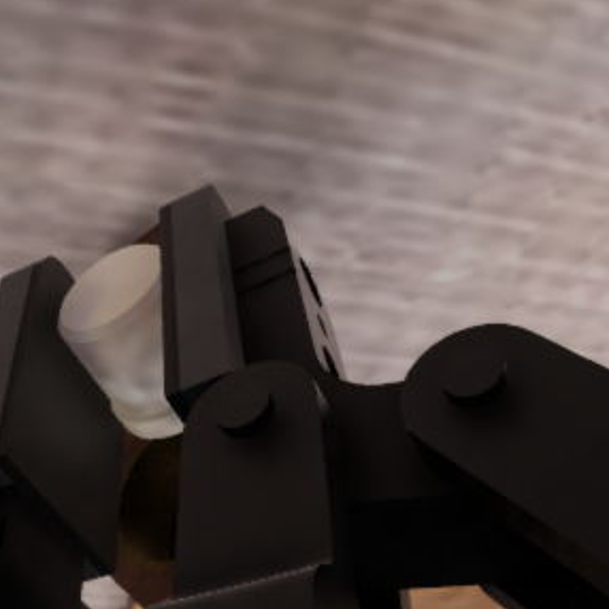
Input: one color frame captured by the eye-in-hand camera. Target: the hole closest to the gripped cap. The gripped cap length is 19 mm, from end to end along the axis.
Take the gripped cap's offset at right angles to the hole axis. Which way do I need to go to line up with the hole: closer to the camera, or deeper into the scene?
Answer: Deeper into the scene.
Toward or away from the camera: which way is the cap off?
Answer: Toward the camera
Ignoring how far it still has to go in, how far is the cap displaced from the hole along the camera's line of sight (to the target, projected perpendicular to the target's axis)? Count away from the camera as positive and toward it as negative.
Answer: -2.1 mm
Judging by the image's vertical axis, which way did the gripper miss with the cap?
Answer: Up
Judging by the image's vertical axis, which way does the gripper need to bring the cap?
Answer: Down
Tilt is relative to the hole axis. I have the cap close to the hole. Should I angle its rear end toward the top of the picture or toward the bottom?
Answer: Bottom
